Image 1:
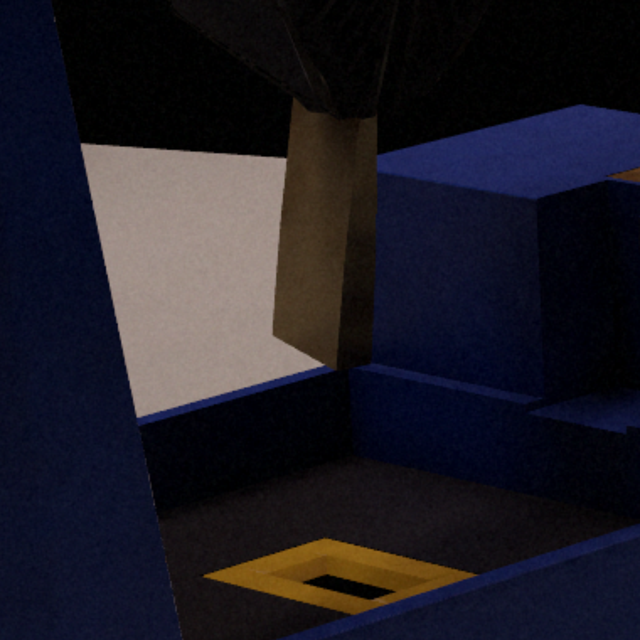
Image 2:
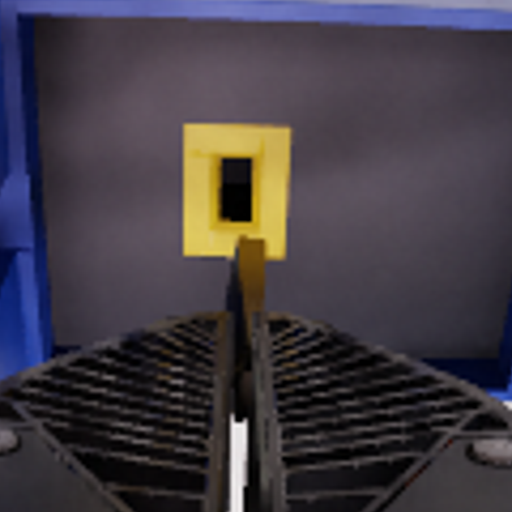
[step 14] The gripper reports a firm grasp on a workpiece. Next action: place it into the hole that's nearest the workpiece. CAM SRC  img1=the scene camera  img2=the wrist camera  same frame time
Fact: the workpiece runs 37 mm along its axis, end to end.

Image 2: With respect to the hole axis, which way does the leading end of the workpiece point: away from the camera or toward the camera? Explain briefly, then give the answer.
If it were straight, the workpiece would be seen about 33° from end-on
It's seen about 24° from end-on
Its back end leans 33 - 24 = 9° toward the camera, so its leading end points away from the camera
Final answer: away
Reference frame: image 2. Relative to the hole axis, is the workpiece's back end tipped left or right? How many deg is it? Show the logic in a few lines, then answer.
Leading end at (245, 271)
30 mm back along its center line: (245, 367)
If it were straight, that would be at (242, 398)
The difference has a component of 1.7 px right
At about 7.98 px/mm, that's 1.7 / 7.98 = 0.2 mm
Its back end leans asin(0.2 / 30) = 0° that way
Final answer: 0 degrees
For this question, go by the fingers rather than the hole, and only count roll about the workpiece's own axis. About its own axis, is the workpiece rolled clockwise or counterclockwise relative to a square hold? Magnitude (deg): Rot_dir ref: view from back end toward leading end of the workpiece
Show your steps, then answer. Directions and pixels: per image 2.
Across its leading end, its midline runs from (231, 269) to (259, 274)
Square in the fingers, that would run from (230, 271) to (259, 272)
So it's rolled about 9° clockwise
Final answer: clockwise, 9 degrees
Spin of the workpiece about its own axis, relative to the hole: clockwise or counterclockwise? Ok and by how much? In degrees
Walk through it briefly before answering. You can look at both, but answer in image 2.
Across its leading end, its midline runs from (231, 269) to (259, 274)
Matched to the hole, that would run from (230, 271) to (259, 272)
So it's rolled about 8° clockwise
Final answer: clockwise, 8 degrees
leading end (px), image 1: (321, 350)
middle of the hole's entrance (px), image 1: (348, 577)
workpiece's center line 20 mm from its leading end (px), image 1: (332, 164)
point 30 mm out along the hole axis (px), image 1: (333, 294)
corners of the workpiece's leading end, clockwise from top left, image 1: (271, 335), (307, 328), (371, 364), (335, 371)
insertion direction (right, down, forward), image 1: [0.05, 0.96, 0.26]
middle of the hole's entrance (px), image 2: (235, 193)
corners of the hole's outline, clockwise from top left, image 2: (214, 154), (259, 156), (256, 231), (212, 229)
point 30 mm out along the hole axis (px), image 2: (231, 290)
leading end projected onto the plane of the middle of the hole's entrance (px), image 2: (247, 194)
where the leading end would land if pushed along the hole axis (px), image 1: (333, 581)
